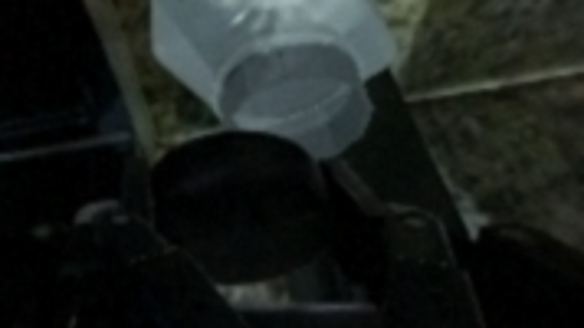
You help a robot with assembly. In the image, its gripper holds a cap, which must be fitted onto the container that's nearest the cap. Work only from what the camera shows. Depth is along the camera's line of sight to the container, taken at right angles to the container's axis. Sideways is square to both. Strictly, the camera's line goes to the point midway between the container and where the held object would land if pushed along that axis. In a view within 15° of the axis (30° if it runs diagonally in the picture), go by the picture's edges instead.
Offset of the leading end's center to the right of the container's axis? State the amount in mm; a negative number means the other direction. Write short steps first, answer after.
Leading end at (230, 190), container at (296, 126)
Gap along the axis ≈ 27.5 mm
Pushed straight on, it lands at (220, 125)
Its miss has a component of 74.3 px to the left
Scale that way ≈ 2.98 px/mm
Offset = 74.3 / 2.98 = 24.9 mm
So: -24.9
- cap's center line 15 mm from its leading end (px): (236, 230)
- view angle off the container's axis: 51°
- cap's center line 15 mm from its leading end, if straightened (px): (236, 232)
